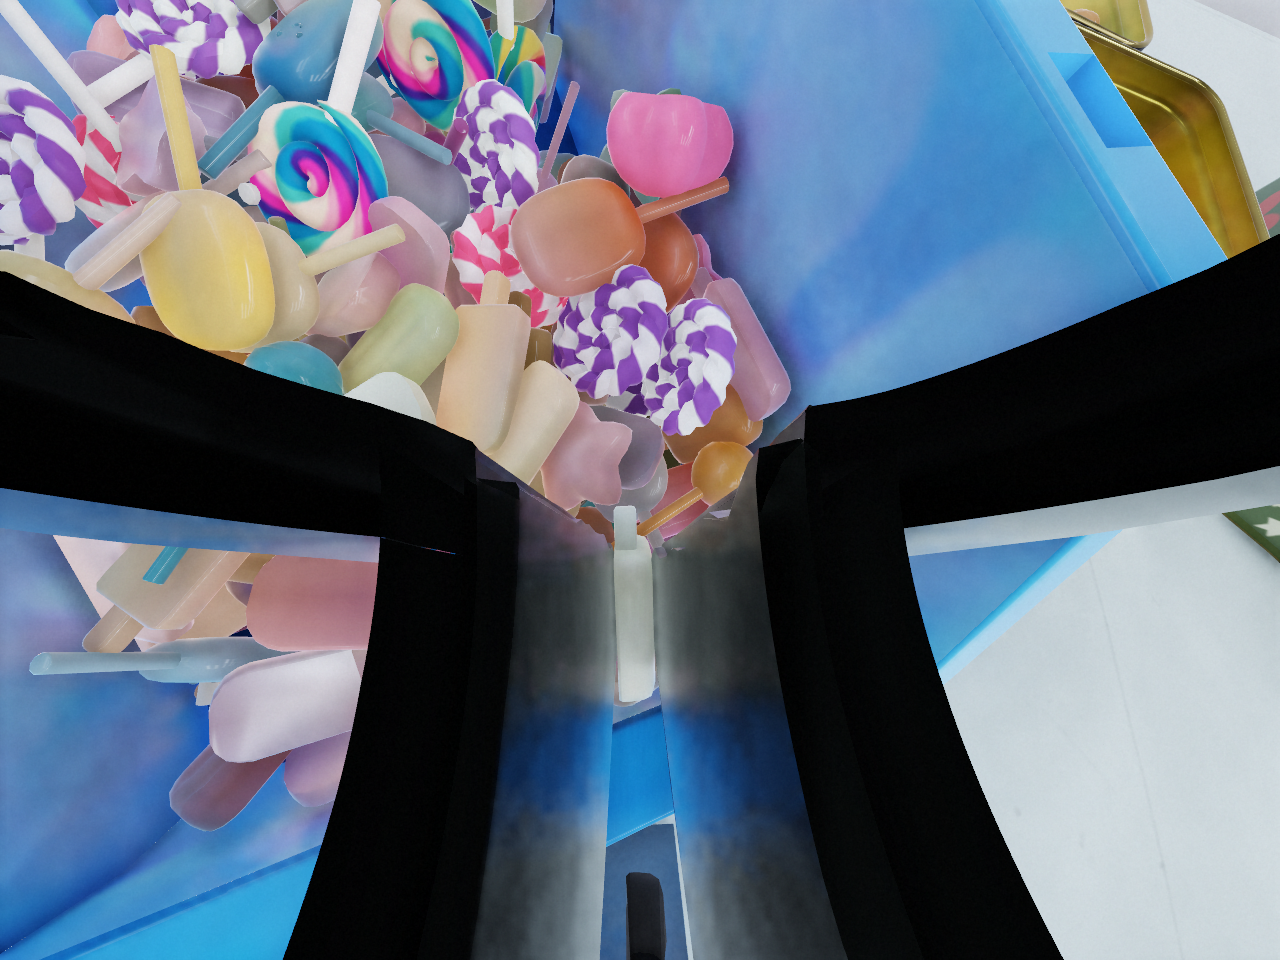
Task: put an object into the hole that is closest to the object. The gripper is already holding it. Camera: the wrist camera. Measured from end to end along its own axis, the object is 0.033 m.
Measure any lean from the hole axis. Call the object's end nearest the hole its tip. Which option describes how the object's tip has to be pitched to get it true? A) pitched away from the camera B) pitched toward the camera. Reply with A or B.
B
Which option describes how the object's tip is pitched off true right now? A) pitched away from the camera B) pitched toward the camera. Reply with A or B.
A
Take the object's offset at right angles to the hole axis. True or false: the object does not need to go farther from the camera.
True
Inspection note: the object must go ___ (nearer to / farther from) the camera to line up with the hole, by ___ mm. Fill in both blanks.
Nearer to, 10 mm
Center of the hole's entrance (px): (645, 917)
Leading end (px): (636, 685)
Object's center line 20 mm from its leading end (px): (632, 580)
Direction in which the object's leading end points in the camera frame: [0.02, 0.97, 0.24]
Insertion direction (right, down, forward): [0.03, 0.98, 0.21]
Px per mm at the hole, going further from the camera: 6.6
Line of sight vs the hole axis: 34.6°
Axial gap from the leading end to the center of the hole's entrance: 38 mm
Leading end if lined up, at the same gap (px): (637, 726)
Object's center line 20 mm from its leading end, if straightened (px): (631, 578)
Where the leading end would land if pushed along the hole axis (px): (643, 860)
